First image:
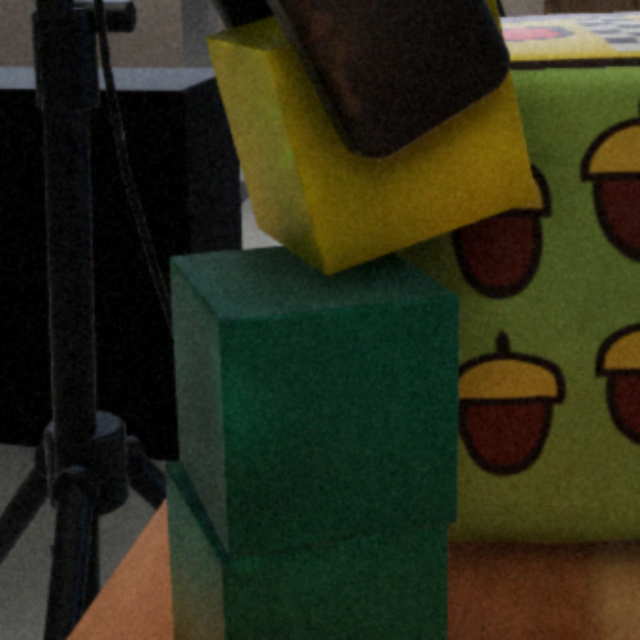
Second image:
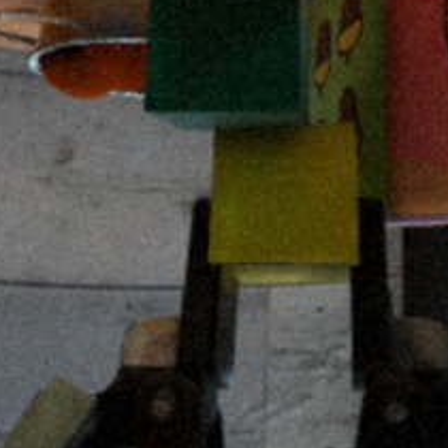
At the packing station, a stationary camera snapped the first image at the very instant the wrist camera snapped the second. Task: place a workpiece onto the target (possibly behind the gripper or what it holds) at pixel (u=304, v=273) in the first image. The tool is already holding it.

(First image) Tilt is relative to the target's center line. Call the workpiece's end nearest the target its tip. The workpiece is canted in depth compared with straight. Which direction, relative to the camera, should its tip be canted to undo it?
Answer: Toward the camera
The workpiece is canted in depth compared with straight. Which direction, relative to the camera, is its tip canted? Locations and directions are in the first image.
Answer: Away from the camera
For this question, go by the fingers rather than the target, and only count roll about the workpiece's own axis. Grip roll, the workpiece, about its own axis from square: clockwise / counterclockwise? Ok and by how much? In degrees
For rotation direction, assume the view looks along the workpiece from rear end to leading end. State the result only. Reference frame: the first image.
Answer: counterclockwise, 2°
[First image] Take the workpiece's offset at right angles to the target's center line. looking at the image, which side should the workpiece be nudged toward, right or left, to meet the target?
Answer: left
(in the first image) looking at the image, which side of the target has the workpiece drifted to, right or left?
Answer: right
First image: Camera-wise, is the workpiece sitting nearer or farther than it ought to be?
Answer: farther
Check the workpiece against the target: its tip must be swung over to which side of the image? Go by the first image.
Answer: Left
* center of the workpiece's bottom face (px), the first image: (388, 214)
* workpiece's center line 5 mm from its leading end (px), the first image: (380, 179)
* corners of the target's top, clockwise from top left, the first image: (167, 255), (372, 234), (462, 295), (219, 323)
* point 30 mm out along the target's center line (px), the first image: (299, 30)
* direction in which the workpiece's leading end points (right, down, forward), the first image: [0.26, 0.92, 0.29]
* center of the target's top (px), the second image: (233, 122)
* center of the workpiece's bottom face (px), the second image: (291, 148)
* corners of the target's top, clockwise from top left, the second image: (142, 111), (301, 111), (310, 131), (181, 131)
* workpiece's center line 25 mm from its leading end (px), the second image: (290, 258)
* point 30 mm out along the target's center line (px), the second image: (232, 270)
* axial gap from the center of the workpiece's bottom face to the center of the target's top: 3.8 mm
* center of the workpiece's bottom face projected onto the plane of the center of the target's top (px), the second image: (291, 131)
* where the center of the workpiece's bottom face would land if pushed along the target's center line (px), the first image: (388, 241)
